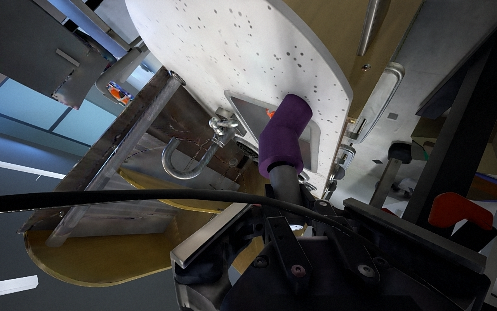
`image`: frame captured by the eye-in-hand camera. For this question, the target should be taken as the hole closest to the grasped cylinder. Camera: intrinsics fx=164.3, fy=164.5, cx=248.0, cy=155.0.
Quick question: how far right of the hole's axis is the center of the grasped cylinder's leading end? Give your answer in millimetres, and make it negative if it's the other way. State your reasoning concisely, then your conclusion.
Leading end at (282, 171), hole at (280, 169)
Gap along the axis ≈ 4.0 mm
Pushed straight in, it lands at (282, 168)
Its miss has a component of 1.8 px right
Scale that way ≈ 0.97 px/mm
Offset = 1.8 / 0.97 = 1.9 mm
Answer: 1.9

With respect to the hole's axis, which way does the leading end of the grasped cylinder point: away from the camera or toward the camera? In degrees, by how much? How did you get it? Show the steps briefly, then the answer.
If it were straight, the grasped cylinder would be seen about 56° from end-on
It's seen about 60° from end-on
Its back end leans 60 - 56 = 4° away from the camera, so its leading end points toward the camera
Answer: 4 deg toward

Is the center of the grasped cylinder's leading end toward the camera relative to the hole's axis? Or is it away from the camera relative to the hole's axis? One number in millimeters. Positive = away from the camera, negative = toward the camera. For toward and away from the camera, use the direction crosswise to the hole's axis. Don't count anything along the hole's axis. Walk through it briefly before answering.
Leading end at (282, 171), hole at (280, 169)
Gap along the axis ≈ 4.0 mm
Pushed straight in, it lands at (282, 168)
Its miss has a component of 1.0 px toward the camera
Scale that way ≈ 0.55 px/mm
Offset = 1.0 / 0.55 = 1.8 mm
Answer: -1.8
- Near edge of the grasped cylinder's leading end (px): (282, 164)
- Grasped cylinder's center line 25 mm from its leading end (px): (285, 194)
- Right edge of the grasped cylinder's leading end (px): (296, 169)
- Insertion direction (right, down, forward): [0.04, -0.77, 0.64]
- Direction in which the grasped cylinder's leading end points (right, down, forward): [0.01, -0.81, 0.58]
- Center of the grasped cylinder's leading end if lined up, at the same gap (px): (281, 172)
